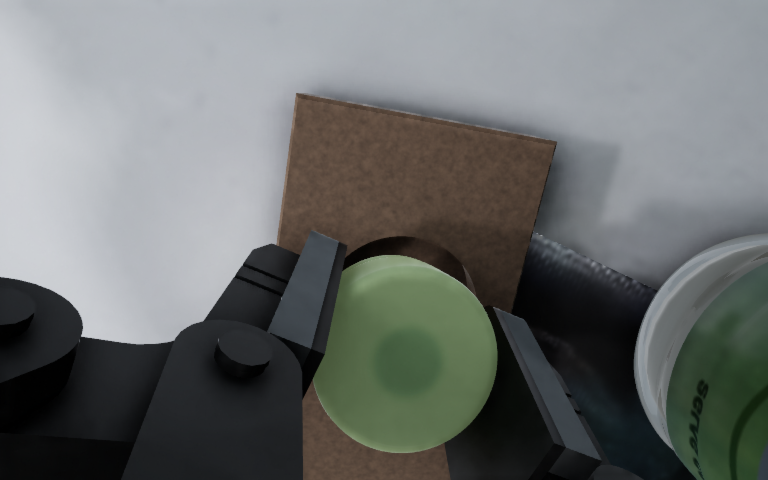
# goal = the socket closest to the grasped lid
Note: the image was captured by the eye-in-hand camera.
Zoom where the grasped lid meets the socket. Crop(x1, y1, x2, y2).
crop(230, 150, 560, 480)
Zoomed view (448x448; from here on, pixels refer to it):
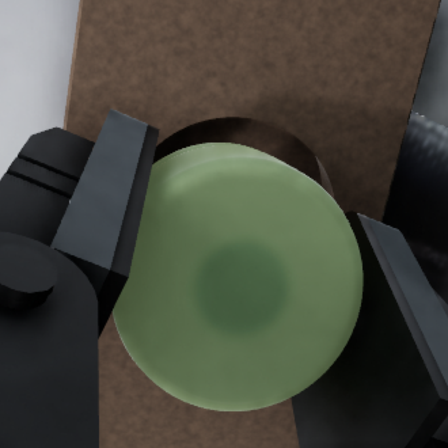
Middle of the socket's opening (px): (230, 219)
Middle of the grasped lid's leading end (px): (217, 250)
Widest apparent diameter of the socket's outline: 212 px
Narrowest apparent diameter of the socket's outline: 194 px
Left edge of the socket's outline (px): (125, 235)
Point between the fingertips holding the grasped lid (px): (224, 253)
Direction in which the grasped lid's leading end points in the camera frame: [-0.14, -0.05, 0.99]
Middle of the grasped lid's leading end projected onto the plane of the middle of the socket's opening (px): (210, 196)
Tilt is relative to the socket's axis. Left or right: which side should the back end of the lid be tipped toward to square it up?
Left
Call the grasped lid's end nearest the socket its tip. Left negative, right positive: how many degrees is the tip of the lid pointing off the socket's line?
-7°
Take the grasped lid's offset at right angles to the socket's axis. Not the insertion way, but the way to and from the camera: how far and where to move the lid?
4 mm farther from the camera
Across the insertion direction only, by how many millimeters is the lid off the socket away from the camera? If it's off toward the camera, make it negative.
-4 mm
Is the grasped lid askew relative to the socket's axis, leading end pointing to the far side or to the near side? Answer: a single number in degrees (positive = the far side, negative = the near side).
12
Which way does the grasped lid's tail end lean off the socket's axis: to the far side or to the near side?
Near side
